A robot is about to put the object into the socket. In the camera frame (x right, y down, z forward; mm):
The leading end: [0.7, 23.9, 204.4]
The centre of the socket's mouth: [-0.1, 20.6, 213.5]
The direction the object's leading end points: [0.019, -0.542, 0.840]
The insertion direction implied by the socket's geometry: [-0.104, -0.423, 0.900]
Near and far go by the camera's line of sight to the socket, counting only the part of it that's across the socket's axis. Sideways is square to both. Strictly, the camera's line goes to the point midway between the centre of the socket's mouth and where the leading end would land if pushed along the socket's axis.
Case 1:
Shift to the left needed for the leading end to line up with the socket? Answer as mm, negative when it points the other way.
-0.1
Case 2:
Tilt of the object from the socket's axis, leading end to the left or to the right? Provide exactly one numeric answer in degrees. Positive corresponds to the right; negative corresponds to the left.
8
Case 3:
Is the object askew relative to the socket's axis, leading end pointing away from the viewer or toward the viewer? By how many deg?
6° toward
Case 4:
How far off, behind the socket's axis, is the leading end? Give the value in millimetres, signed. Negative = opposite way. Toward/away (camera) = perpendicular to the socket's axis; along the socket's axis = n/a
-0.9
